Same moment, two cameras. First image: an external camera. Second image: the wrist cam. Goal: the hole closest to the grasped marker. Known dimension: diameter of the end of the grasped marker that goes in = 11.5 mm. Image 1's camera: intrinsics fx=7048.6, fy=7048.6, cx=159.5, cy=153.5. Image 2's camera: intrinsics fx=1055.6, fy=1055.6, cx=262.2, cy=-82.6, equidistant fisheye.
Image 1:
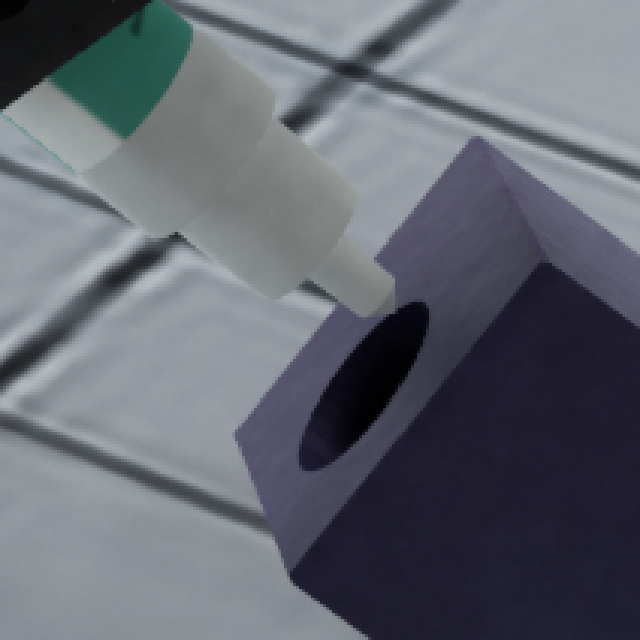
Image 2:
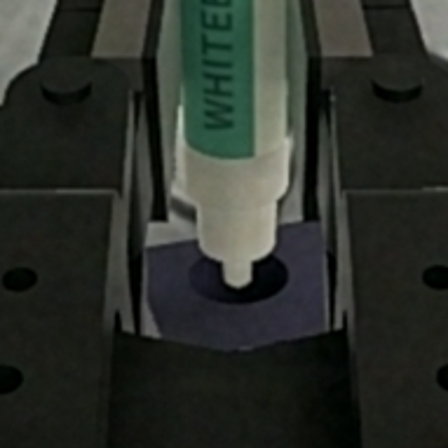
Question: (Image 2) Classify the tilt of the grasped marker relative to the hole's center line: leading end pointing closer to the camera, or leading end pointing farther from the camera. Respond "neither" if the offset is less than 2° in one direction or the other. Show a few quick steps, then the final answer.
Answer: Leading end at (237,288)
30 mm back along its center line: (234,117)
If it were straight, that would be at (234,111)
The difference has a component of 4.8 px closer to the camera
At about 3.1 px/mm, that's 4.8 / 3.1 = 1.5 mm
Its tail end leans asin(1.5 / 30) = 3° that way, so its leading end points farther from the camera
Final answer: Farther
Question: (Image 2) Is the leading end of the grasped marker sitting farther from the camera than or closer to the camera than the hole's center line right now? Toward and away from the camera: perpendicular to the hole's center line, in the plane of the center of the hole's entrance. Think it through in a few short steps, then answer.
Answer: Image 2: leading end at (237,288), hole at (238,275)
Image 1: leading end at (396,312), hole at (363,386)
Let g be the gap along the axis, d the offset away from image 2's camera, and s the offset to the right in image 2
s ≈ -0.1 mm
In image 2 it looks -2.0 mm out along the axis: 0.83 g + 0.56 d = -2.0
In image 1 it looks -6.1 mm across the axis (down is positive): 0.9 d - 0.44 s = -6.1
Solving: g = 2.2 mm, d = -6.8 mm
Final answer: Closer
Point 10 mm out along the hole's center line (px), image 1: (263,313)
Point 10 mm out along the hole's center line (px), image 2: (237,222)
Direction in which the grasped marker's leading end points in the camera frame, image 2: [0.00, 0.95, 0.31]
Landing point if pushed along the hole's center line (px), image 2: (238,300)
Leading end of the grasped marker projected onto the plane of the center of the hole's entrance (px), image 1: (419,329)
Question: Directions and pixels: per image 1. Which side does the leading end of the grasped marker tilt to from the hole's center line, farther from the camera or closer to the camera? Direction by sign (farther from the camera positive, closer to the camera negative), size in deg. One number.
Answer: 1
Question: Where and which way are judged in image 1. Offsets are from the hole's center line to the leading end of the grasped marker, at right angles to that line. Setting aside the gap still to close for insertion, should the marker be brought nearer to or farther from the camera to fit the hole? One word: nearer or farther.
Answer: farther
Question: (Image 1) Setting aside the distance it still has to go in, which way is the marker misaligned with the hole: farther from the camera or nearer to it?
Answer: Nearer
